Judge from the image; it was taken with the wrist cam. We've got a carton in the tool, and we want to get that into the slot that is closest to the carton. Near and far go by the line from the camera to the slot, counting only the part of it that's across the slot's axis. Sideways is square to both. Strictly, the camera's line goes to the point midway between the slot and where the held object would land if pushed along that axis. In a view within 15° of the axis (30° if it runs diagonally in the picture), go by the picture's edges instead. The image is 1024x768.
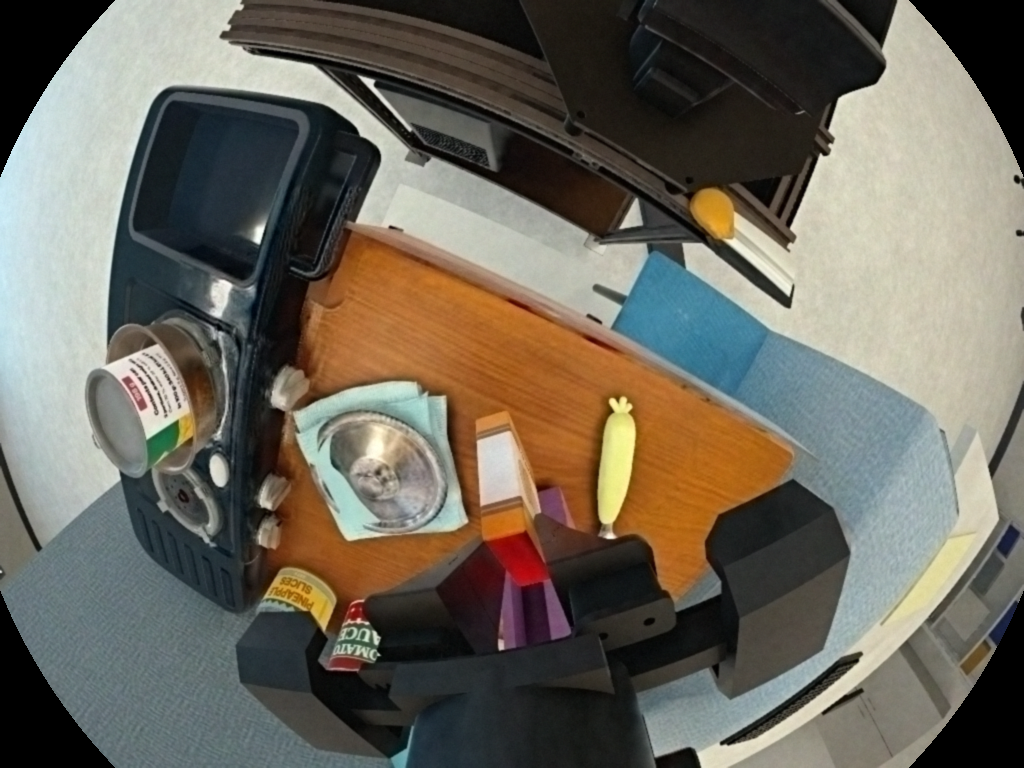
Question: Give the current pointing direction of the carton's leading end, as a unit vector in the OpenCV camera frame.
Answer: [0.30, 0.77, 0.57]
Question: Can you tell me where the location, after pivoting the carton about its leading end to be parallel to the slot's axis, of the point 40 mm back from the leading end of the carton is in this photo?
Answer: (500, 473)
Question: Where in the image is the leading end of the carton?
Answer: (526, 523)
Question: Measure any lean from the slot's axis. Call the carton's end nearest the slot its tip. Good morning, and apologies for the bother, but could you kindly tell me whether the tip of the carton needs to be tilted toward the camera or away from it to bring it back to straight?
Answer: Toward
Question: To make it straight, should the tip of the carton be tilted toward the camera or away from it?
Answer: The tip should be tilted 4° toward the camera.
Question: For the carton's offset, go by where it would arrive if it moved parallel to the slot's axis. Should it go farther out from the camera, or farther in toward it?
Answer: Farther in toward the camera, 20.6 mm.
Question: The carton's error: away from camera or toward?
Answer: Away from the camera.
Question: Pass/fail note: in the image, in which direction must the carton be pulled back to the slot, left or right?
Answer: Left
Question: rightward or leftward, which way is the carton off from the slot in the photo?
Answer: rightward
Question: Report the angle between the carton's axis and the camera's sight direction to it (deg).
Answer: 35 deg
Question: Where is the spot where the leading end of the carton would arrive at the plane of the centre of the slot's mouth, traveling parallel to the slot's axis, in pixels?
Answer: (542, 553)
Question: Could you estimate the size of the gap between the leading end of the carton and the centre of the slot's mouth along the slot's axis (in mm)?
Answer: 32.2 mm
